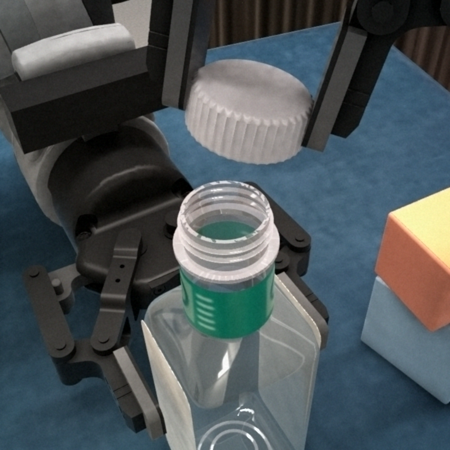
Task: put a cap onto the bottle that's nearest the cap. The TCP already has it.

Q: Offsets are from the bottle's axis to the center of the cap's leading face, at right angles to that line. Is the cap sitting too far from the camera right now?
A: Yes

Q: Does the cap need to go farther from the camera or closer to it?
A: Closer to the camera, by 4 mm.

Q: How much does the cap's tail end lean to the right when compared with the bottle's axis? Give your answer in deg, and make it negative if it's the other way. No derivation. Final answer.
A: 12.0

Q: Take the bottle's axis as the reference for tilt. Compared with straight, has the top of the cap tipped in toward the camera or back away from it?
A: It has tipped 3.7 degrees back away from the camera.
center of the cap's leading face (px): (244, 128)
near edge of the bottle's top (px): (225, 243)
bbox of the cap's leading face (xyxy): [184, 96, 303, 165]
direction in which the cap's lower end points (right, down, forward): [-0.18, 0.73, 0.65]
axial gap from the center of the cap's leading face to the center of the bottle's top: 30 mm
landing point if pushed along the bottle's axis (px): (244, 200)
